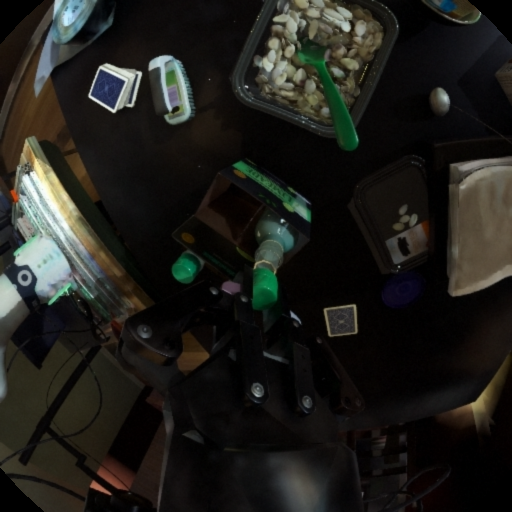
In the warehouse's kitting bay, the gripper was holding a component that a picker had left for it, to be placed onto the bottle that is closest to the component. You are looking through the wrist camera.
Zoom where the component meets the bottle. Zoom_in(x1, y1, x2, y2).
zoom_in(200, 210, 300, 310)
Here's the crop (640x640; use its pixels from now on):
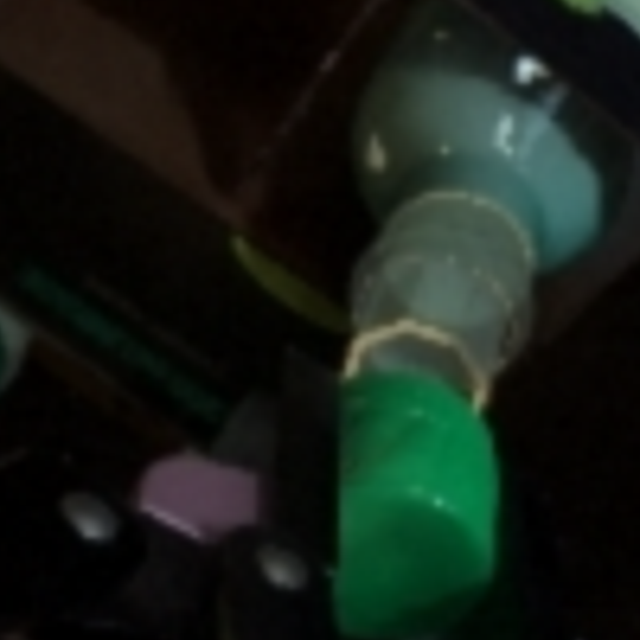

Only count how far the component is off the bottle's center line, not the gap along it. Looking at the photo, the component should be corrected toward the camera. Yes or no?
No

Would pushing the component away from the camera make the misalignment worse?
No

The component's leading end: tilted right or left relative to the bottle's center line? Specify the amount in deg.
left, 9 degrees

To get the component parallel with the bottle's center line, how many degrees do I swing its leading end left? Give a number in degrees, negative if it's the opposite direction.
-9

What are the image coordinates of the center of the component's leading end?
[390, 452]

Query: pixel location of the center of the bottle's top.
[414, 384]

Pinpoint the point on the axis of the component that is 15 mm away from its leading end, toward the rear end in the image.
[382, 541]

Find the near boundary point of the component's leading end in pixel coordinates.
[416, 374]

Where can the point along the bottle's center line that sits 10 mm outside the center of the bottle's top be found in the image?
[399, 430]

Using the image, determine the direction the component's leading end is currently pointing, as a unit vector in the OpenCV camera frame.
[0.07, -0.57, 0.82]

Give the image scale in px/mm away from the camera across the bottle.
6.0

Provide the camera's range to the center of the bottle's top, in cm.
19.4 cm

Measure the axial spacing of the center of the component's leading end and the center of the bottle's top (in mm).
21 mm

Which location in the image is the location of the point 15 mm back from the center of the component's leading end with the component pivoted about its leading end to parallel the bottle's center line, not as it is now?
[362, 535]

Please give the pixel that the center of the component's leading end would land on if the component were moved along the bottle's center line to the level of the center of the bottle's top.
[423, 352]
